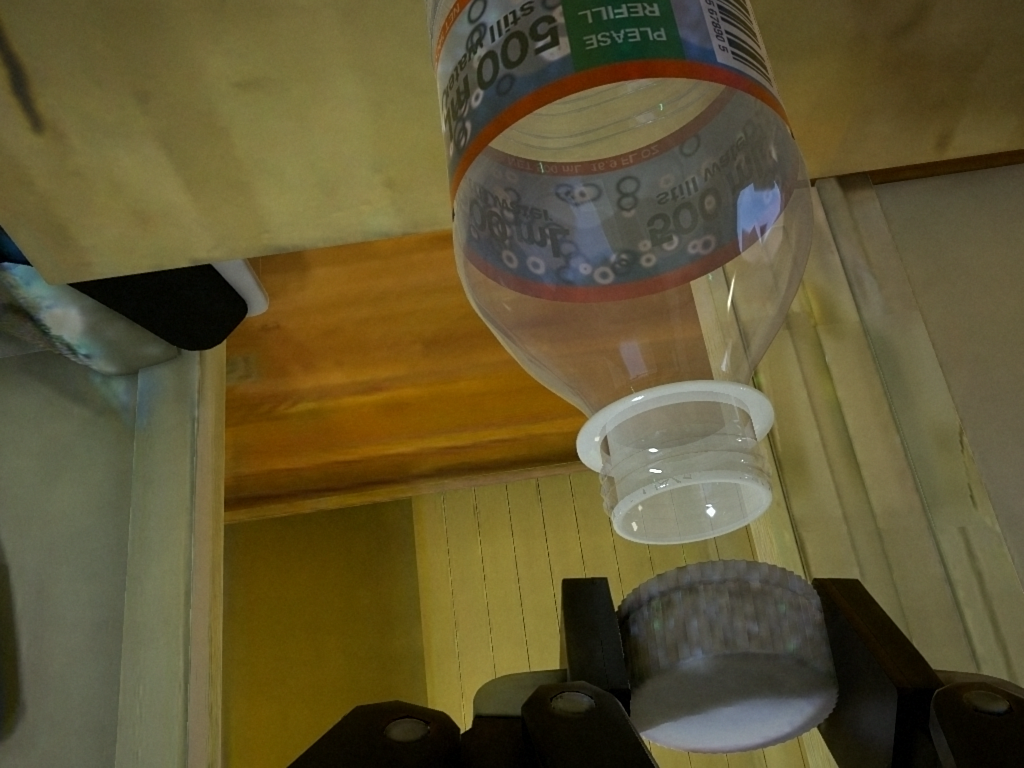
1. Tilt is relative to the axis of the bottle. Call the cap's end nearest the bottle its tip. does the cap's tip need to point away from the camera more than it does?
no
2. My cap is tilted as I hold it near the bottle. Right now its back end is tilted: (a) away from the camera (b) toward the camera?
b
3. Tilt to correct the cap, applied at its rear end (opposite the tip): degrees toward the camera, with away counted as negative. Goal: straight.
-15°
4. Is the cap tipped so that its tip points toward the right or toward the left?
Its tip points toward the right.
